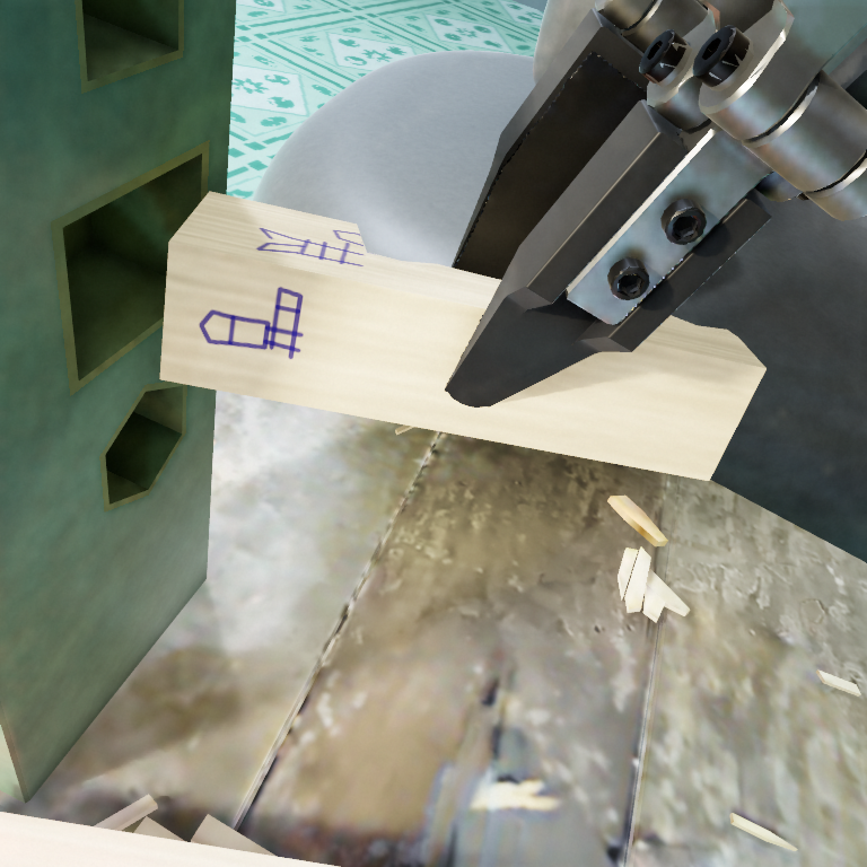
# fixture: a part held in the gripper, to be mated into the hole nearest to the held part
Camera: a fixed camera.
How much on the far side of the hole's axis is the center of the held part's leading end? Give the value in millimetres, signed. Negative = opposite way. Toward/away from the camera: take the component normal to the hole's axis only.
2.5
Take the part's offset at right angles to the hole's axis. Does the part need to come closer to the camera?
Yes.
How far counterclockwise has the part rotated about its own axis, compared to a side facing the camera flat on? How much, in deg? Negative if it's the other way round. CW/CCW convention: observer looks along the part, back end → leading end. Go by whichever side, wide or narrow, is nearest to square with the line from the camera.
23
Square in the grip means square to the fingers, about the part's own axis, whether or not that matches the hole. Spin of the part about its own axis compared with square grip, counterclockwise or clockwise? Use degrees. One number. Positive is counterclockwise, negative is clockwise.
-11
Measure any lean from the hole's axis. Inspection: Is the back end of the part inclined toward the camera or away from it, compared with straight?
The back end is inclined 17° away from the camera.
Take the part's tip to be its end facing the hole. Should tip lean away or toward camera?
away
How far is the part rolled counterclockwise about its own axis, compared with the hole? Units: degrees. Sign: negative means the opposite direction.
-12
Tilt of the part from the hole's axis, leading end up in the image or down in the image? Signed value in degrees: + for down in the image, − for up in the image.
12
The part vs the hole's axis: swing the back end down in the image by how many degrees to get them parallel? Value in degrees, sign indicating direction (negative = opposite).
12
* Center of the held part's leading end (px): (185, 280)
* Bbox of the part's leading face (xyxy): [159, 191, 209, 379]
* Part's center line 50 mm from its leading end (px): (461, 337)
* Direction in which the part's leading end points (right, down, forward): [-0.97, -0.18, -0.16]
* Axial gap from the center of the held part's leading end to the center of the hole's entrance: 7.3 mm
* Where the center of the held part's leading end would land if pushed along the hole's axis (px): (150, 265)
